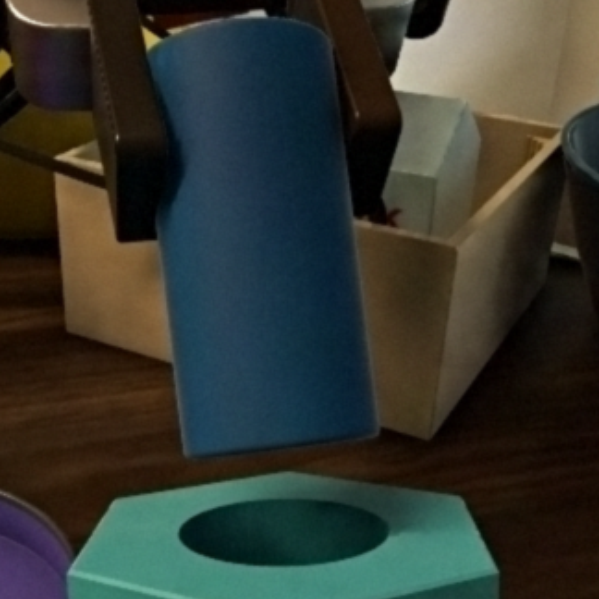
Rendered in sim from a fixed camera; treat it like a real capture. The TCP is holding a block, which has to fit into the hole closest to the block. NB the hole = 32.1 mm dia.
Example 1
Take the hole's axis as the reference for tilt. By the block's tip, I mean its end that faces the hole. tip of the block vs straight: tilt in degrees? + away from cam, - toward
-13°

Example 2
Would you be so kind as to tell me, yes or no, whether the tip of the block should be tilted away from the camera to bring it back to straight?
Yes

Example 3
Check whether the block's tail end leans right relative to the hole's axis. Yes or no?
no

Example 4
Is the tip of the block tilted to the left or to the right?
The tip is tilted to the right.
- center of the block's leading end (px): [282, 448]
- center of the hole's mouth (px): [283, 529]
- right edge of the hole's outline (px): [388, 527]
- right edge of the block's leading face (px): [380, 436]
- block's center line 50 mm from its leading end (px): [241, 118]
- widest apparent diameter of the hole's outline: 211 px
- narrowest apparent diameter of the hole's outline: 68 px
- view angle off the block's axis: 89 degrees
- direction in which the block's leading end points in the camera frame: [0.12, 0.99, -0.01]
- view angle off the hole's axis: 71 degrees
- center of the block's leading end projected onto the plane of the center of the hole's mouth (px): [284, 529]
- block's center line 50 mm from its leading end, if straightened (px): [276, 99]
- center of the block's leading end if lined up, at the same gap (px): [282, 447]
